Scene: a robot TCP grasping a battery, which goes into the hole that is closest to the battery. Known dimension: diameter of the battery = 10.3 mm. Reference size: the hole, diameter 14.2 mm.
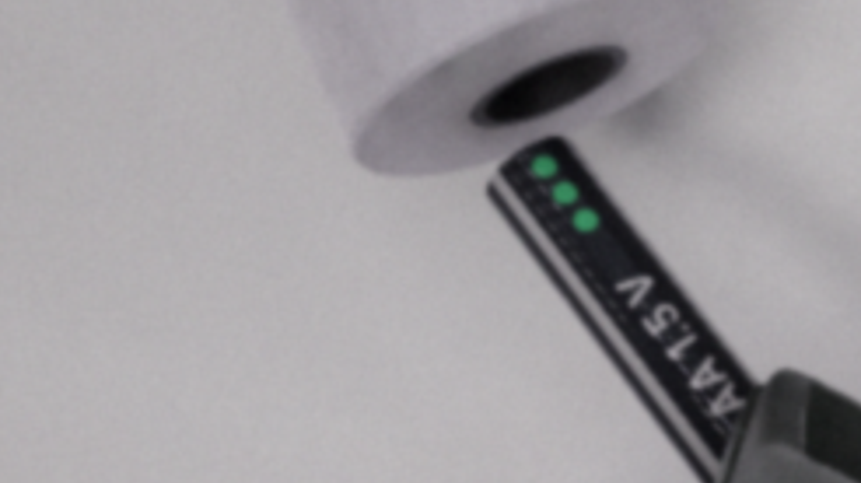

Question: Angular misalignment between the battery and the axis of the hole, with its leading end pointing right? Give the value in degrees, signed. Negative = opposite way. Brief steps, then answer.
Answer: Leading end at (526, 165)
30 mm back along its center line: (701, 394)
If it were straight, that would be at (652, 428)
The difference has a component of 59.2 px right
At about 10.31 px/mm, that's 59.2 / 10.31 = 5.7 mm
Its back end leans asin(5.7 / 30) = 11° that way, so its leading end points left
Answer: -11
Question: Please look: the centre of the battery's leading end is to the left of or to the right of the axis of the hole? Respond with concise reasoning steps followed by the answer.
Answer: Leading end at (526, 165), hole at (551, 88)
Gap along the axis ≈ 5.8 mm
Pushed straight in, it lands at (503, 116)
Its miss has a component of 55.5 px left
Scale that way ≈ 9.88 px/mm
Offset = 55.5 / 9.88 = 5.6 mm
Answer: Left
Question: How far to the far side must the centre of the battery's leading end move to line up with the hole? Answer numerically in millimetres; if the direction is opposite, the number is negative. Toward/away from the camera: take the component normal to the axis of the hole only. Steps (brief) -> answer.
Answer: Leading end at (526, 165), hole at (551, 88)
Gap along the axis ≈ 5.8 mm
Pushed straight in, it lands at (503, 116)
Its miss has a component of 7.1 px to the far side
Scale that way ≈ 2.93 px/mm
Offset = 7.1 / 2.93 = 2.4 mm
Answer: -2.4
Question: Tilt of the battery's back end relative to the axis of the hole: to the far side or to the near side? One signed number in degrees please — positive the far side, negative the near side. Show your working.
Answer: If it were straight, the battery would be seen about 76° from end-on
It's seen about 67° from end-on
Its back end leans 76 - 67 = 9° to the near side, so its leading end points to the far side
Answer: -9
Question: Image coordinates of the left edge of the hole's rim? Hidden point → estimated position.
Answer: (485, 116)
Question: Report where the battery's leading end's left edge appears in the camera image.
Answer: (484, 194)
